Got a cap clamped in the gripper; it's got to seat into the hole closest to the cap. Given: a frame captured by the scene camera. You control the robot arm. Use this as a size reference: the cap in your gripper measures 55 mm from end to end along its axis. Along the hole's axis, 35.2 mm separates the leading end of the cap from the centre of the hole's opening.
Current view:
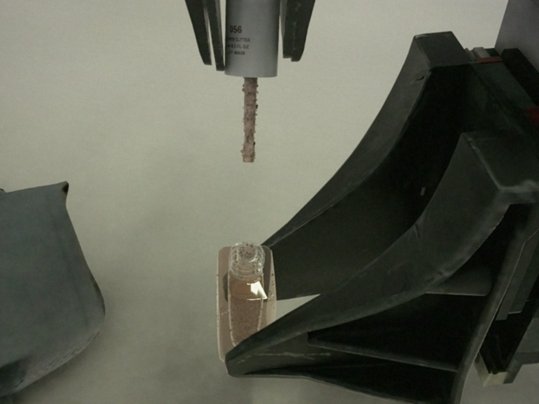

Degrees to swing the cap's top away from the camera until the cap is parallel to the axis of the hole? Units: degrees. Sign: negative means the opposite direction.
-25.3
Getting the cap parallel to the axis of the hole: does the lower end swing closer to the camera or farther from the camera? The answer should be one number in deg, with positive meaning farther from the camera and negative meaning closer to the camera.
25.3
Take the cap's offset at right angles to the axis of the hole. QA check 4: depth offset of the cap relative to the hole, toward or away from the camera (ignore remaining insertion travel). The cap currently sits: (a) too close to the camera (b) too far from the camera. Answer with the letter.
b
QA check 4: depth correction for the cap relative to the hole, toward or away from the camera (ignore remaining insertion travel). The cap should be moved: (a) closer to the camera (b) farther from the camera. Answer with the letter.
a
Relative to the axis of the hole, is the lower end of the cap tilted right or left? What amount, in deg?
left, 0.8 degrees
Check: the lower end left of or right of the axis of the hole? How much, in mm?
left, 0.1 mm
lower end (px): x=248, y=163
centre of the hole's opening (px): x=246, y=250
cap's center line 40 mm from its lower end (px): x=252, y=18
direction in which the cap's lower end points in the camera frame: [-0.04, 0.96, 0.29]
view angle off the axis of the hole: 42.8 degrees
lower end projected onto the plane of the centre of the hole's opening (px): x=246, y=246
